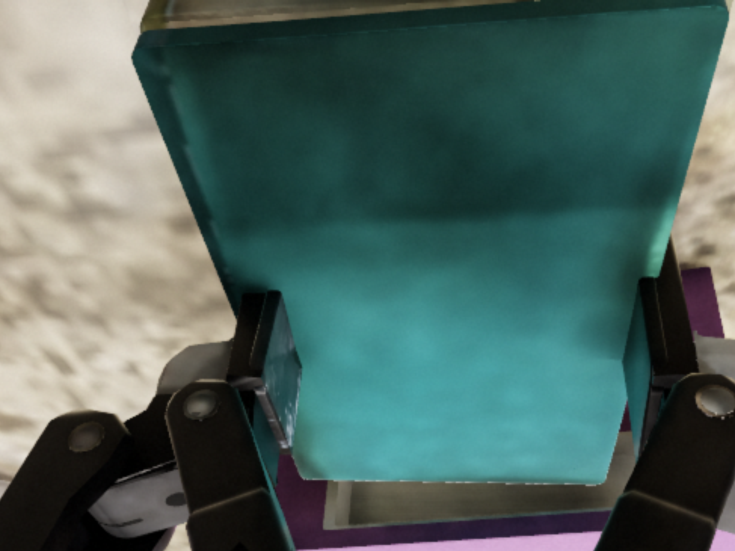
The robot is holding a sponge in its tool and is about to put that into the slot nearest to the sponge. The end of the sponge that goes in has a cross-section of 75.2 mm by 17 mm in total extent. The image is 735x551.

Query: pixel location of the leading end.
x=451, y=454
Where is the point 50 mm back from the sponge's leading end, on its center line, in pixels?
x=443, y=324
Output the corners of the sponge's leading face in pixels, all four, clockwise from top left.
x=310, y=425, x=602, y=427, x=608, y=486, x=302, y=481
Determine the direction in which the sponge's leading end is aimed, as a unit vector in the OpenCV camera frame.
[0.12, 0.53, 0.84]
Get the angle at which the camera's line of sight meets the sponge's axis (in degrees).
30.7°
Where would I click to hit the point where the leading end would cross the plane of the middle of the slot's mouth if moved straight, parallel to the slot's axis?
x=459, y=472
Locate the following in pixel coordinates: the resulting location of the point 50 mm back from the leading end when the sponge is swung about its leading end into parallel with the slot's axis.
x=396, y=332
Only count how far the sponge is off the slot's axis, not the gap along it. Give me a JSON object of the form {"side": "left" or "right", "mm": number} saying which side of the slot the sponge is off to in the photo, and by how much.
{"side": "left", "mm": 4}
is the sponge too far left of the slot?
yes
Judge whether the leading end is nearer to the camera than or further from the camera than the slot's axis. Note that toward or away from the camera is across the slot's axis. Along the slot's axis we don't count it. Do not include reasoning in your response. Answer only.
further
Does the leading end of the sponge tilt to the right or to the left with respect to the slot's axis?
left
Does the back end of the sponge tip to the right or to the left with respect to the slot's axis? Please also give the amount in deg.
right, 10.4°
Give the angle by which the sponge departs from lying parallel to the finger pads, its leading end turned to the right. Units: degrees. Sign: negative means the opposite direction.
-0.3
